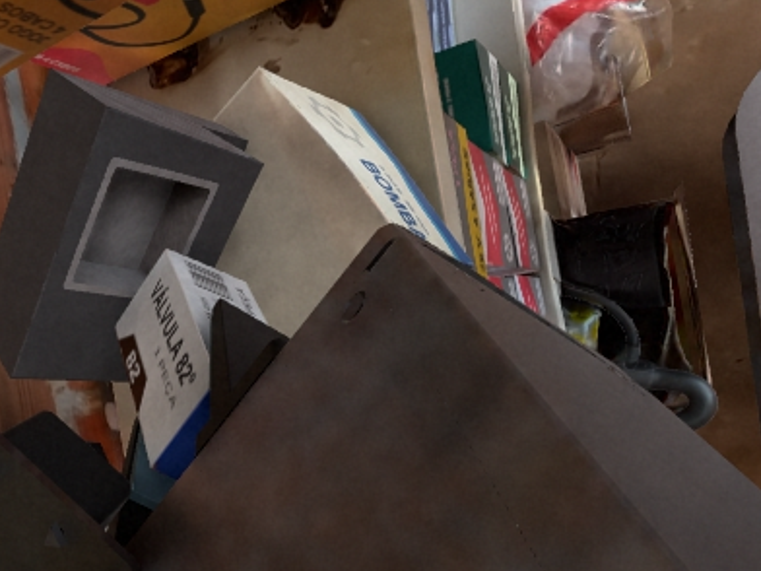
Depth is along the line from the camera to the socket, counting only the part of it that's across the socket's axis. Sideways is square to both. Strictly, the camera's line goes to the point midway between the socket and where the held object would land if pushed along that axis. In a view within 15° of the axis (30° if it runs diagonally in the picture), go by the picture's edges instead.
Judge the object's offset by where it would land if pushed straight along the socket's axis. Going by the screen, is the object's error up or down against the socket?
The error is down on the screen.
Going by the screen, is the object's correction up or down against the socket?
The correction is up on the screen.
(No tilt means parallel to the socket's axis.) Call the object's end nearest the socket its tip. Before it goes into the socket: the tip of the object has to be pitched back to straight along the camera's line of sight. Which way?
Toward the lens
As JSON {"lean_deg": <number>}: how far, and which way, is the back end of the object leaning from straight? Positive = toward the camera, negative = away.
{"lean_deg": 15}
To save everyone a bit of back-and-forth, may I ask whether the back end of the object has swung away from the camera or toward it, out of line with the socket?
Toward
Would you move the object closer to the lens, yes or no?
Yes
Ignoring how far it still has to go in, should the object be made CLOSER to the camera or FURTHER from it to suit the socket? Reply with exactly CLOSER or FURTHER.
CLOSER
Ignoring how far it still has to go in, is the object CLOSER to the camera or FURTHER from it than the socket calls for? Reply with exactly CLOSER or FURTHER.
FURTHER
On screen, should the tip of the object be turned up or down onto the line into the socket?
down
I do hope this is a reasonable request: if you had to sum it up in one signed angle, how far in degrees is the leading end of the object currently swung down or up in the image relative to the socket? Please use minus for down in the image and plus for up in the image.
+14°
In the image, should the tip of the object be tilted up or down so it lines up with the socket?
down
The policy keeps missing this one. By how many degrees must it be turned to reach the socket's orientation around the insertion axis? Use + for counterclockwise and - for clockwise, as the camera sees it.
6°
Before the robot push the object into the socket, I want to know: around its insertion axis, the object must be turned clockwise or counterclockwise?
Counterclockwise
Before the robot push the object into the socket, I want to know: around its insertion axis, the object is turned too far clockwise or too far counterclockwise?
Too far clockwise
